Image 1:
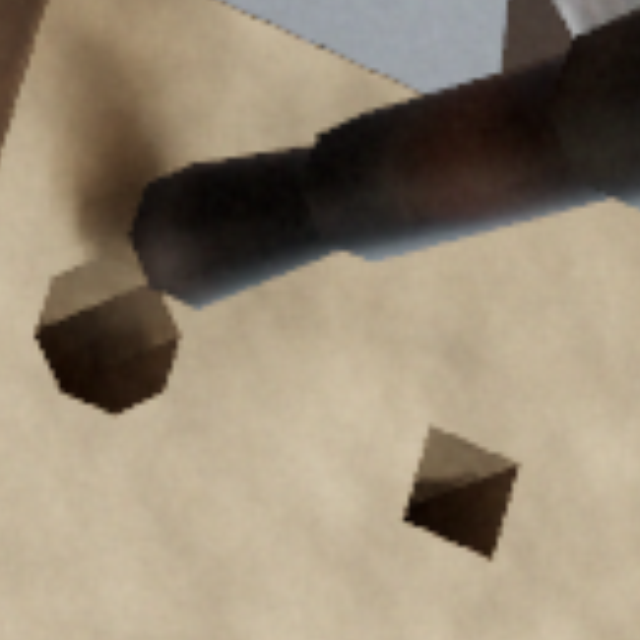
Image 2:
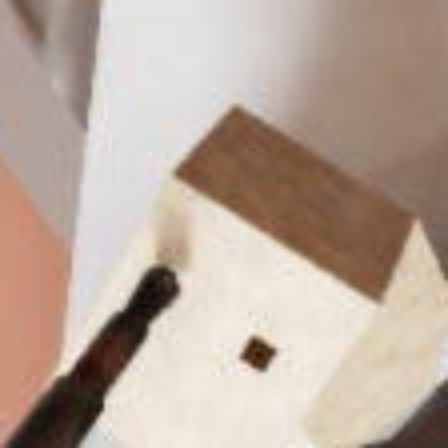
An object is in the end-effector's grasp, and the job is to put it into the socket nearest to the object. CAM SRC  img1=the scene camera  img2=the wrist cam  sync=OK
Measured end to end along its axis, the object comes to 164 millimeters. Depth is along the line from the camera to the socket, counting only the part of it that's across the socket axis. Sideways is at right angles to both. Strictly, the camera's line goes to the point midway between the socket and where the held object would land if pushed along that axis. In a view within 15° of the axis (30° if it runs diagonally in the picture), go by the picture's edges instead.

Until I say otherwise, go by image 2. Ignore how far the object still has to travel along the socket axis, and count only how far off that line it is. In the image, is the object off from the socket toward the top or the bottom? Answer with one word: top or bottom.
top

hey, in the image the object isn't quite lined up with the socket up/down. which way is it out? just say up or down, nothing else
up

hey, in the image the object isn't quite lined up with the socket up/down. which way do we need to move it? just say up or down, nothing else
down

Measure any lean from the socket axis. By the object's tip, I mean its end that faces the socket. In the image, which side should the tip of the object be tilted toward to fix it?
Left

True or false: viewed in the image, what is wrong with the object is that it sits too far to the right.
True

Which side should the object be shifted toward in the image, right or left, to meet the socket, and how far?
Left, 2.0 mm

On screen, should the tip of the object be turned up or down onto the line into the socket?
down

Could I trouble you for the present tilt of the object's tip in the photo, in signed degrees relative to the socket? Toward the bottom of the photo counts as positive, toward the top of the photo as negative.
-4°
